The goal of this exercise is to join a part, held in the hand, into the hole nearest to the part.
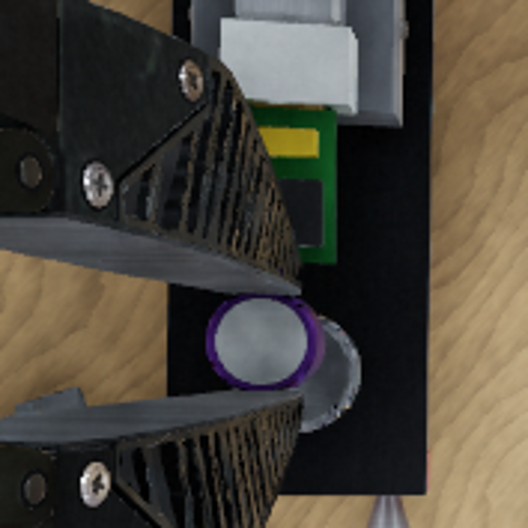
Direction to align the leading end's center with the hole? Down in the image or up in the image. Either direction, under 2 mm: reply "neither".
down
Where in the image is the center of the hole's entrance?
(293, 371)
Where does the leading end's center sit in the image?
(273, 342)
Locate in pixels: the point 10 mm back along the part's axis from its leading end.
(261, 341)
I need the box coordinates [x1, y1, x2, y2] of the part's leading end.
[219, 291, 326, 393]
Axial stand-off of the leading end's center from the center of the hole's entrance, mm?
Hard to tell when looking along the axis: about 0 to 15 mm. A look from the side would help.
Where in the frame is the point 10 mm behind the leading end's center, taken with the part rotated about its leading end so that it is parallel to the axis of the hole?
(261, 341)
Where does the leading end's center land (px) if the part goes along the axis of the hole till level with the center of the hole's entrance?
(285, 343)
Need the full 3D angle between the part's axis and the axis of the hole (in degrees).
0.2°
